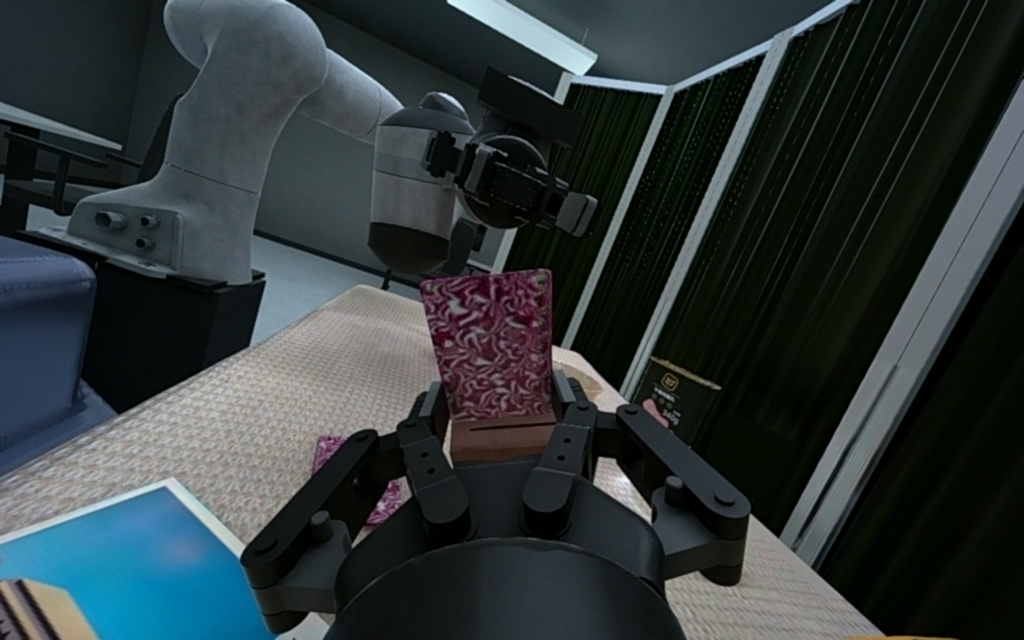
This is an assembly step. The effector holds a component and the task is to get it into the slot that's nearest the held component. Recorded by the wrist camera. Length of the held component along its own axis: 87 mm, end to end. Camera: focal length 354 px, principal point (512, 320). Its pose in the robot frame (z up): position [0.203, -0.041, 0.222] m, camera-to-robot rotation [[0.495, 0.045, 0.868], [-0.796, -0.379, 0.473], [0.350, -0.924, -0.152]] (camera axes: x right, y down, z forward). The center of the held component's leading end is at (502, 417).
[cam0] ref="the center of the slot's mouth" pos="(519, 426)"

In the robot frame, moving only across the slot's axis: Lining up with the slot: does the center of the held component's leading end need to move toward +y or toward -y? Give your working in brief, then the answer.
Move to the right ≈ 9.7 mm, along [0.50, -0.78, 0.37]
Move away from the viewer ≈ 1.8 mm, along [0.62, 0.63, 0.47]
y: 9.7 × -0.78 + 1.8 × 0.63 = -6.4 mm
So: -y

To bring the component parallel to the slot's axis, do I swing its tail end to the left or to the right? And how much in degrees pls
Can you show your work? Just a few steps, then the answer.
Leading end at (502, 417)
50 mm back along its center line: (493, 345)
If it were straight, that would be at (498, 354)
The difference has a component of 5.3 px to the left
At about 2.11 px/mm, that's 5.3 / 2.11 = 2.5 mm
Its tail end leans asin(2.5 / 50) = 3° that way, so its leading end points to the right
So: right, 3°

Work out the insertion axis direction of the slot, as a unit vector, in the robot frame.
[0.60, 0.00, -0.80]

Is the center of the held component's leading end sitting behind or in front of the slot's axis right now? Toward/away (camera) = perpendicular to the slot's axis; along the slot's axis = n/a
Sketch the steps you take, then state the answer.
Leading end at (502, 417), slot at (519, 426)
Gap along the axis ≈ 11.5 mm
Pushed straight in, it lands at (502, 429)
Its miss has a component of 2.8 px toward the viewer
Scale that way ≈ 1.51 px/mm
Offset = 2.8 / 1.51 = 1.9 mm
So: in front

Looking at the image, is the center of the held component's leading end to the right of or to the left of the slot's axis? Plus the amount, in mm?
left, 9.7 mm

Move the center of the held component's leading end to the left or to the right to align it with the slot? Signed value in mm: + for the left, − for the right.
-9.7

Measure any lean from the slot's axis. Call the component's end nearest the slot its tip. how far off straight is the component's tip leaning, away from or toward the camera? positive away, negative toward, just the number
-8°

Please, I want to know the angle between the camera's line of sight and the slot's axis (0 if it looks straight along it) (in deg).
33°

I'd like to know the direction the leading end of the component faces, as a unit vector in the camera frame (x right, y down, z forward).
[0.07, 0.84, 0.53]
